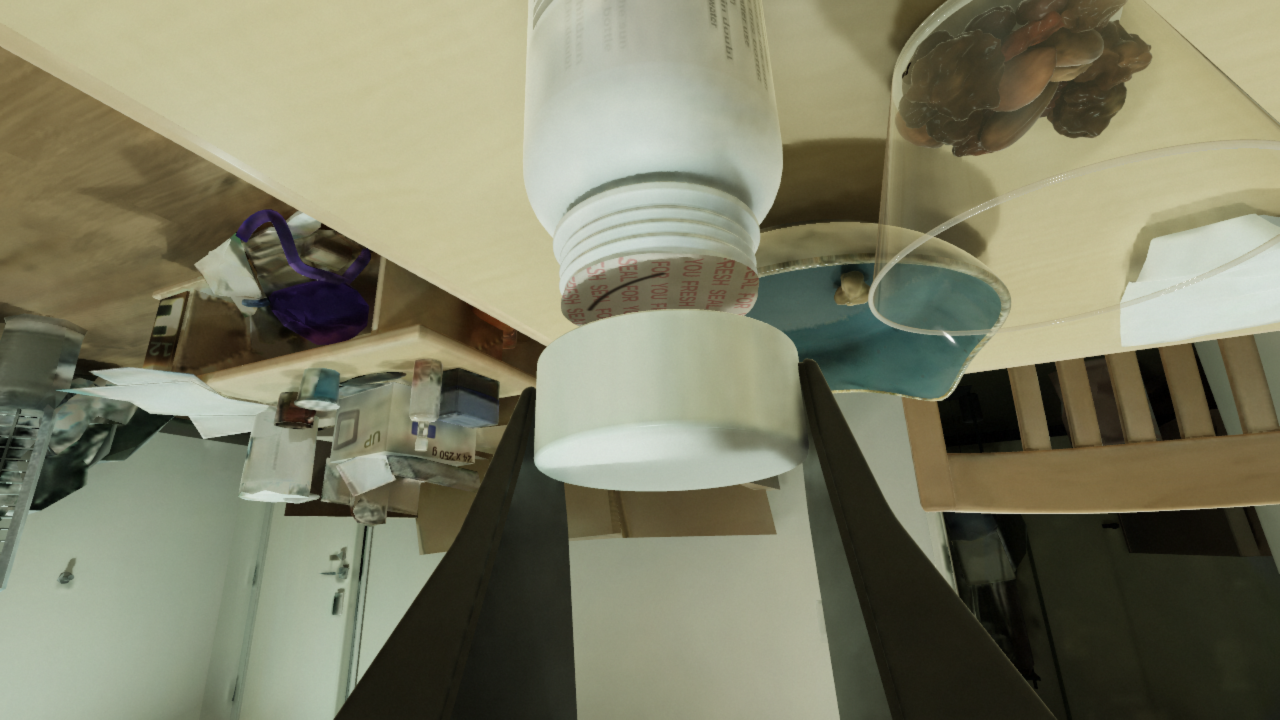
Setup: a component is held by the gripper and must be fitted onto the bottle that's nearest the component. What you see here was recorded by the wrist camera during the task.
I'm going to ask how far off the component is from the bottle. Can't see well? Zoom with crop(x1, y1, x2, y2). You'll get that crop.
crop(430, 180, 830, 580)
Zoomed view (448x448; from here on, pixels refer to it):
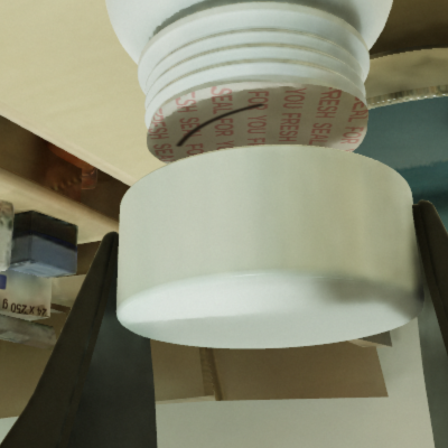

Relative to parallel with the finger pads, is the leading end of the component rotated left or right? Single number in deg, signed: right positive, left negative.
0

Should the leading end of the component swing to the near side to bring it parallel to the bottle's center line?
yes

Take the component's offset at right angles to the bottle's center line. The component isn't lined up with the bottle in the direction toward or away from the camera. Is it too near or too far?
Too near

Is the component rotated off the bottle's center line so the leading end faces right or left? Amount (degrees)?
0°

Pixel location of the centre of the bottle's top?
(258, 140)

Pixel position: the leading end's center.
(264, 212)

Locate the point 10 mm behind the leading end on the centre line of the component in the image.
(267, 274)

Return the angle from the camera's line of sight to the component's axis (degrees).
67

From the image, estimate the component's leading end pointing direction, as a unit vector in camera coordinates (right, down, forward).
[-0.03, -0.92, 0.40]

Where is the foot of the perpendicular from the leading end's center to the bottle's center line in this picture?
(262, 215)

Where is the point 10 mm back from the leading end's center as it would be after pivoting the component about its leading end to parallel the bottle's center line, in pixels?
(268, 275)

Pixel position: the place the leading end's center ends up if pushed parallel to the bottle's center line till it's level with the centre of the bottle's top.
(260, 135)
